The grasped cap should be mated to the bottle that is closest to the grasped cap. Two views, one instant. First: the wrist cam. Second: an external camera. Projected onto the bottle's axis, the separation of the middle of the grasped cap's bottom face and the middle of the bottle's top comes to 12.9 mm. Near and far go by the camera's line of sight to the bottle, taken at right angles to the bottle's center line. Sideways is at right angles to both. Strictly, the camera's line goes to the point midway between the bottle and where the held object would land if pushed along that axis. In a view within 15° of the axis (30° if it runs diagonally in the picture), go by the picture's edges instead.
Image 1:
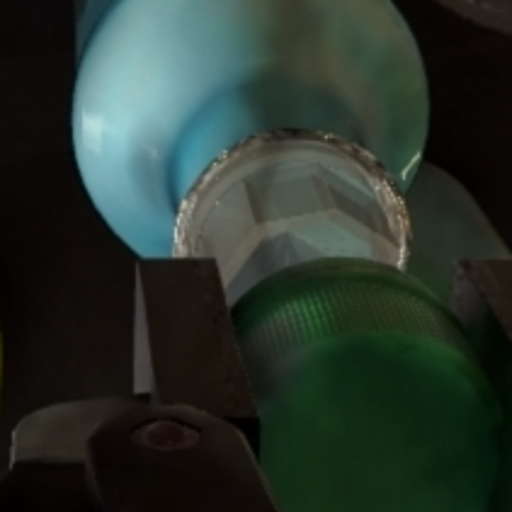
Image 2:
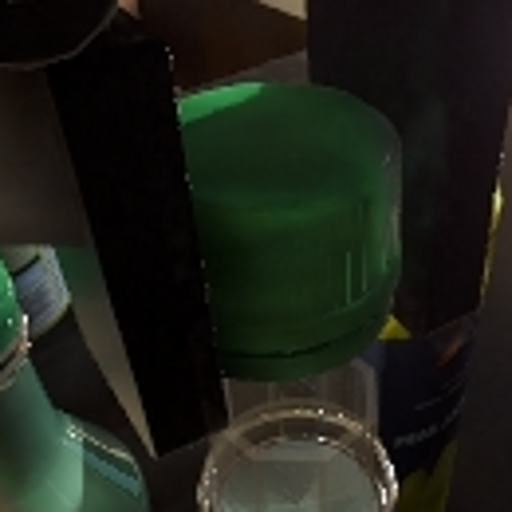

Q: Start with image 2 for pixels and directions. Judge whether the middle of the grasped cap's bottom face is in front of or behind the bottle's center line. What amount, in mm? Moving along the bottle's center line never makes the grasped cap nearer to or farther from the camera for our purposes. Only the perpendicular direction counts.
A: Behind, 1.9 mm

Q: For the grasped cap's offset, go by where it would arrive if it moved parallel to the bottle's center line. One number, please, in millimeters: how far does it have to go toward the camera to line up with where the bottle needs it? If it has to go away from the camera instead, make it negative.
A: +1.9 mm

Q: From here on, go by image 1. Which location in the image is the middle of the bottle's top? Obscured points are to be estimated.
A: [312, 304]

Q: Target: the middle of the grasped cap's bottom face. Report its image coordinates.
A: [331, 376]

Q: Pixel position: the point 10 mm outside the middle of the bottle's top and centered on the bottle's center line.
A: [325, 343]

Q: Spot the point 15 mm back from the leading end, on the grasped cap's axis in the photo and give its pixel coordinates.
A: [358, 447]

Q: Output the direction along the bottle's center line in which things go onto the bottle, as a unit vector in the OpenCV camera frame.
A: [0.03, -0.41, 0.91]

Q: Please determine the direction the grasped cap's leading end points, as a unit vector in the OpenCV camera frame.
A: [0.01, -0.41, 0.91]

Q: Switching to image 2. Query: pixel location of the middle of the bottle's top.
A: [292, 393]

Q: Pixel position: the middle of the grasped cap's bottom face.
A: [275, 299]

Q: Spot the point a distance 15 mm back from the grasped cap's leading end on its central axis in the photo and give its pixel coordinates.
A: [264, 175]

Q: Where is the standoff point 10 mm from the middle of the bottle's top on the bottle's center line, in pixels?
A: [289, 330]

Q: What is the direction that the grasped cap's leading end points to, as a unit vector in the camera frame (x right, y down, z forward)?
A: [0.04, 0.74, 0.67]

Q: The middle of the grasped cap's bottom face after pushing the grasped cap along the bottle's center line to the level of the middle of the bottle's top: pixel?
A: [280, 382]

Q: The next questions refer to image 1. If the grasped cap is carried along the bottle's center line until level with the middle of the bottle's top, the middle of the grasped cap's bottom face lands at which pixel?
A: [313, 325]

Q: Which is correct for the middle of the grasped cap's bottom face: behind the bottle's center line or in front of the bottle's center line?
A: Behind

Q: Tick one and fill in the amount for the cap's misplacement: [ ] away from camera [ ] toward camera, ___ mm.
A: Away from camera, 2.2 mm
